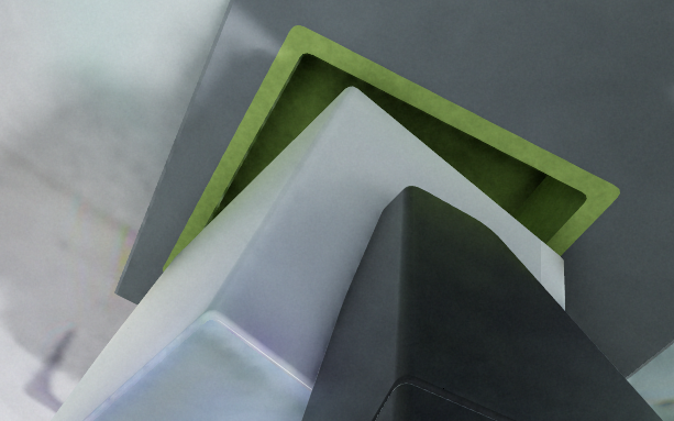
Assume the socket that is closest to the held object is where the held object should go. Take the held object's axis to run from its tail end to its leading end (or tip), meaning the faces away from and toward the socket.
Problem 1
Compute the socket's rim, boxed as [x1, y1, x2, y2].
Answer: [183, 35, 589, 386]
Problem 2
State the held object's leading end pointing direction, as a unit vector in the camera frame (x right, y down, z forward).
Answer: [0.25, -0.49, 0.84]
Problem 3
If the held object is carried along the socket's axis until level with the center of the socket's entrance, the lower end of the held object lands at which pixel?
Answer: (362, 237)
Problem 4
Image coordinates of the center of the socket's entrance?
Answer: (361, 236)
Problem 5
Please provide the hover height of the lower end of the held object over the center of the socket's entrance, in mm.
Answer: 4.6 mm
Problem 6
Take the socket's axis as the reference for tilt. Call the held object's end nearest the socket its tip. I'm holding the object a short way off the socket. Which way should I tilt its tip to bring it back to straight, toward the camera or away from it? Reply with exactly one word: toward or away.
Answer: toward
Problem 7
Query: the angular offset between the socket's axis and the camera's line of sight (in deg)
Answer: 41°
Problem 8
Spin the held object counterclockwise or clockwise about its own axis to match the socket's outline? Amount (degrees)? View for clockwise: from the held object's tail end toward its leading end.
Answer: counterclockwise, 12°
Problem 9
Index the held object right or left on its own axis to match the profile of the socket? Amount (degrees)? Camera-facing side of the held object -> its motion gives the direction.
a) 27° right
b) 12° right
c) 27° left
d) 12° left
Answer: d
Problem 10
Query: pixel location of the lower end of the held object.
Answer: (354, 259)
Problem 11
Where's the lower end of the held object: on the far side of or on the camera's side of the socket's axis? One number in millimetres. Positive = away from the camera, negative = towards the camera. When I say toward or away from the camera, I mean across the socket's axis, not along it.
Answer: 0.0
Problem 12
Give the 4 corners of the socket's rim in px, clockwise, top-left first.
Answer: (294, 35), (589, 197), (412, 386), (183, 269)
